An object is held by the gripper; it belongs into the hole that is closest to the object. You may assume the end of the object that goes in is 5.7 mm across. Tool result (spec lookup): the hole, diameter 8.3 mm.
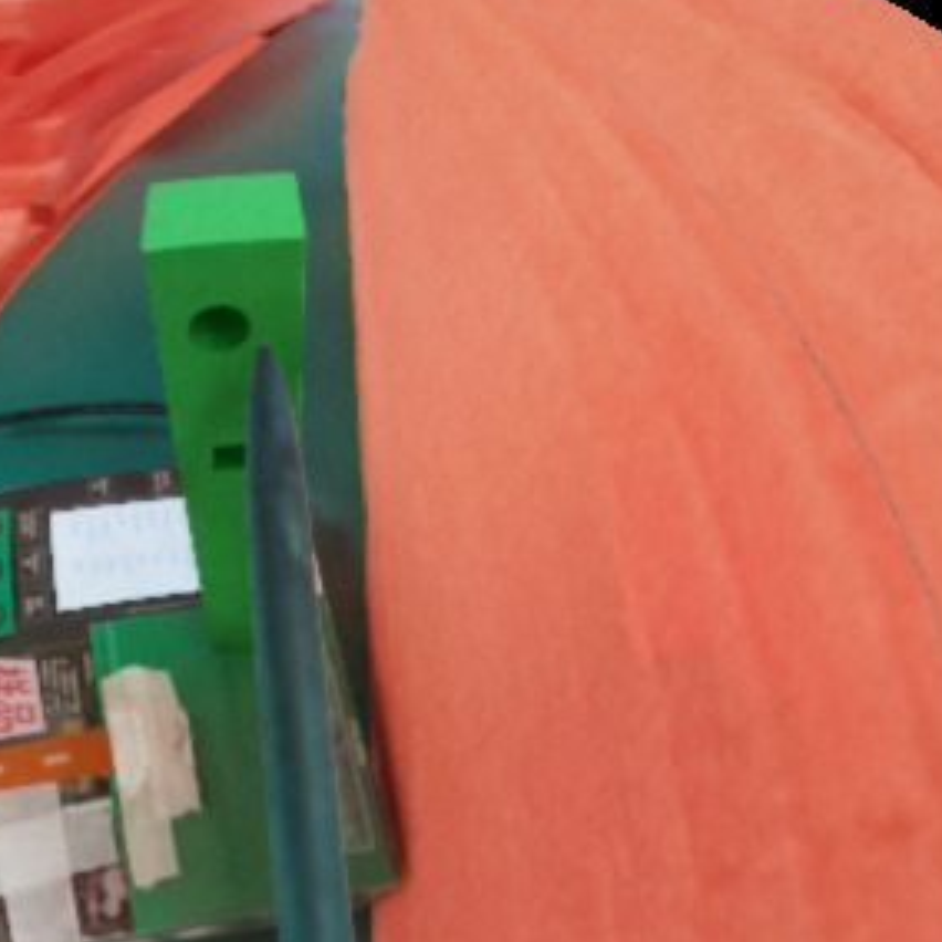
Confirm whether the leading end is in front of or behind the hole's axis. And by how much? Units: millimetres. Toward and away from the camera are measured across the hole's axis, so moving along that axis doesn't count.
in front, 0.8 mm
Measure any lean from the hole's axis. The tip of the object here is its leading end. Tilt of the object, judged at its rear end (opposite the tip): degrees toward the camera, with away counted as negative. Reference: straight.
-3°
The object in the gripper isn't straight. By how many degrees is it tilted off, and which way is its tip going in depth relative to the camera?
3°, tip toward the camera
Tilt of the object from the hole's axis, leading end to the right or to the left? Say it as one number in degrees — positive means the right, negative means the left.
0
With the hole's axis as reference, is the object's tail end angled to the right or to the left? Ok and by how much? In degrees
0 degrees
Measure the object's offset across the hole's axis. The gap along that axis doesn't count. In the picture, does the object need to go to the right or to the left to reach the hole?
It needs to go to the left.
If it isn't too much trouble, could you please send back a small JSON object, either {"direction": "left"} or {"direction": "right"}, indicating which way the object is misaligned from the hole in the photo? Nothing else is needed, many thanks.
{"direction": "right"}
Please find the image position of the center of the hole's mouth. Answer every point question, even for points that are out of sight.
(219, 329)
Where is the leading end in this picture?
(264, 348)
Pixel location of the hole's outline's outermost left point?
(187, 332)
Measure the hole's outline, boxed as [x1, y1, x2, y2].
[187, 305, 251, 351]
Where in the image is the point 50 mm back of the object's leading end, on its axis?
(292, 688)
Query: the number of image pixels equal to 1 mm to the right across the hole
7.8
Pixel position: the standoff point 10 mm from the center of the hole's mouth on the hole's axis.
(220, 372)
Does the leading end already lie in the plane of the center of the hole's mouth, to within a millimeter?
no
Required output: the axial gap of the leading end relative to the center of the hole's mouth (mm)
6.4 mm
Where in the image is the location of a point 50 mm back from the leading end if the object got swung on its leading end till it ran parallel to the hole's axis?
(295, 674)
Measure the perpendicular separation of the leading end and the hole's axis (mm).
5.5 mm
